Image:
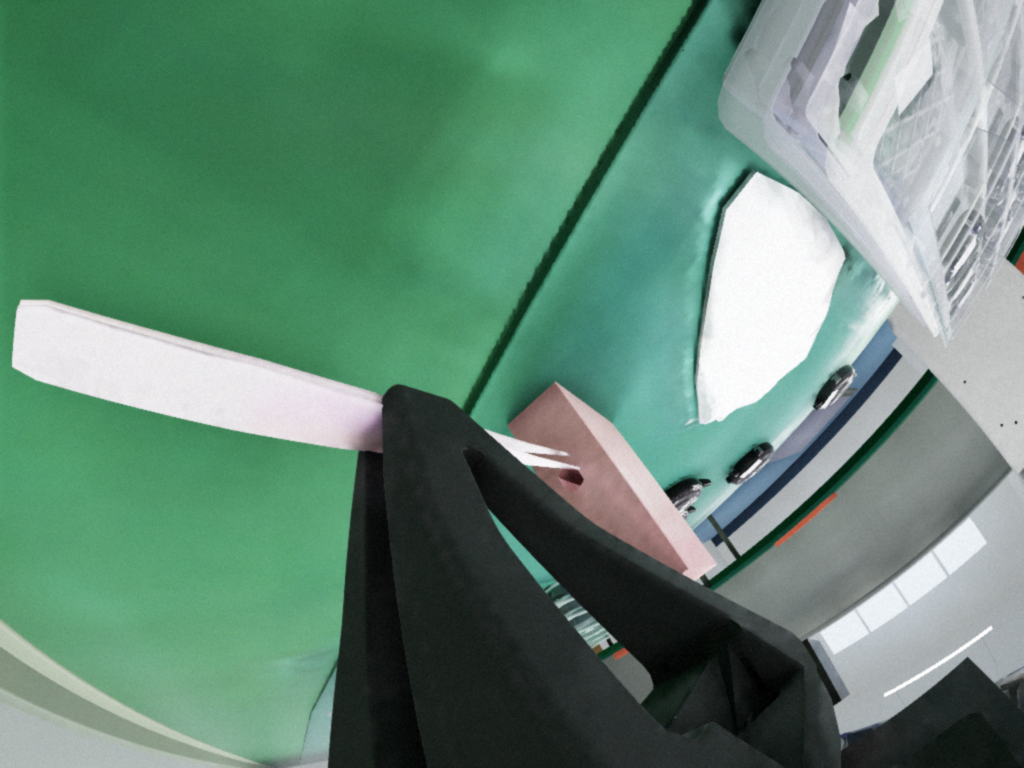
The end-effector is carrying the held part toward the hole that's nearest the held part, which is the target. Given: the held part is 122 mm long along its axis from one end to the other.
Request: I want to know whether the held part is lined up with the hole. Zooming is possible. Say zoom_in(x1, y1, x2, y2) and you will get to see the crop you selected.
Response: zoom_in(510, 410, 610, 510)
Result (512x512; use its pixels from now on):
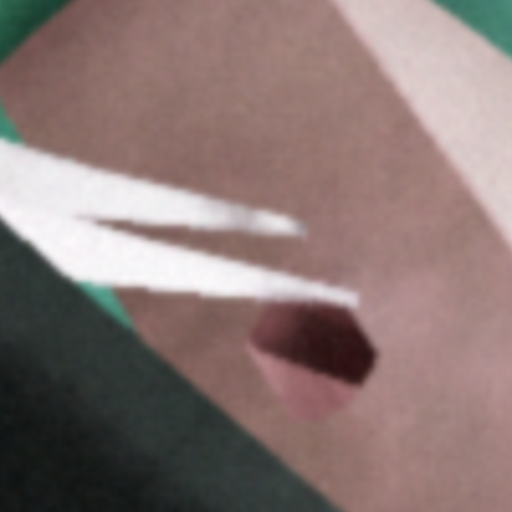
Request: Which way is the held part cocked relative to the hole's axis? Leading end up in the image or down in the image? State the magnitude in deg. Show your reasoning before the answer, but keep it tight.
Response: Leading end at (326, 264)
20 mm back along its center line: (122, 230)
If it were straight, that would be at (140, 178)
The difference has a component of 54.7 px down in the image
At about 21.36 px/mm, that's 54.7 / 21.36 = 2.6 mm
Its rear end leans asin(2.6 / 20) = 7° that way, so its leading end points up in the image
=> 7 deg up
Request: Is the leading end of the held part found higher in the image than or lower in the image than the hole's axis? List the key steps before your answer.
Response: Leading end at (326, 264), hole at (311, 350)
Gap along the axis ≈ 1.0 mm
Pushed straight in, it lands at (334, 267)
Its miss has a component of 85.6 px up in the image
Scale that way ≈ 18.44 px/mm
Offset = 85.6 / 18.44 = 4.6 mm
=> higher
